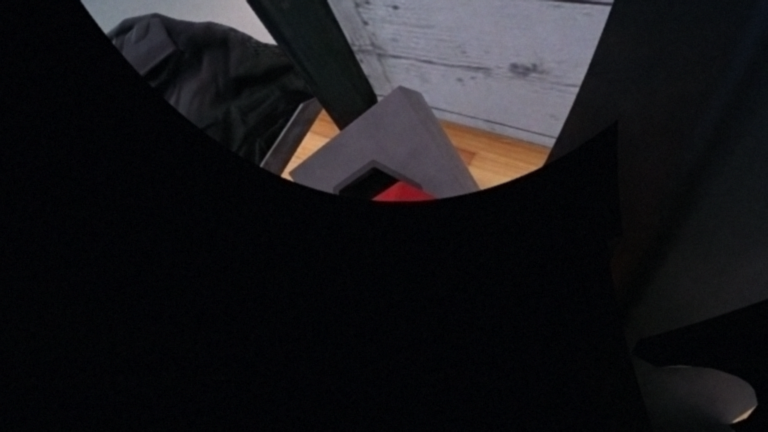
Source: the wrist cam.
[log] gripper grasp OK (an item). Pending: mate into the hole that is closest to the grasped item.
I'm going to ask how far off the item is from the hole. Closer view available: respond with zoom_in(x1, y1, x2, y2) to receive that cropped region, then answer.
zoom_in(280, 30, 590, 340)
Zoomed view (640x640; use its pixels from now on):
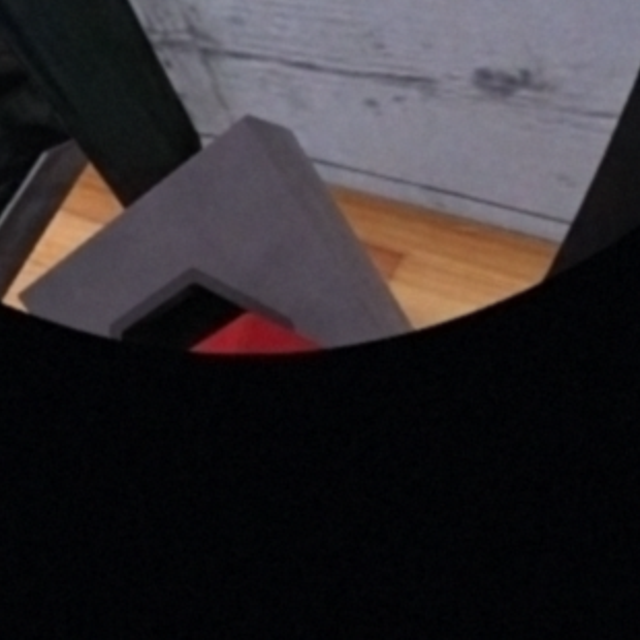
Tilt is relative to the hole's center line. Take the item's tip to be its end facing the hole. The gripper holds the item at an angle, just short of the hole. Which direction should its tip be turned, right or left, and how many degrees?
Right, 13 degrees
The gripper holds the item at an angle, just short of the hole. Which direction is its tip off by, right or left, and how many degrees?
Left, 13 degrees
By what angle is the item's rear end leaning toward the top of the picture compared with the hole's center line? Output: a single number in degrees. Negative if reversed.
-2
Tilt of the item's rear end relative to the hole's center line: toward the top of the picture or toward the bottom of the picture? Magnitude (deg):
Down, 2°
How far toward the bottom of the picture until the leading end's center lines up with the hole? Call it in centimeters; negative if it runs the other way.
-0.1
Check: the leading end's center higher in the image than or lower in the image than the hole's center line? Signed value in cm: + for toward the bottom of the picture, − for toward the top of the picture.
0.1
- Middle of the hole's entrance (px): [202, 378]
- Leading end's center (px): [256, 409]
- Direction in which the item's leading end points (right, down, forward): [0.09, -0.29, 0.95]
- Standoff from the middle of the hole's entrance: 1.7 cm
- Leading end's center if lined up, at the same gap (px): [176, 395]
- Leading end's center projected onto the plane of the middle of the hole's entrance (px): [275, 390]
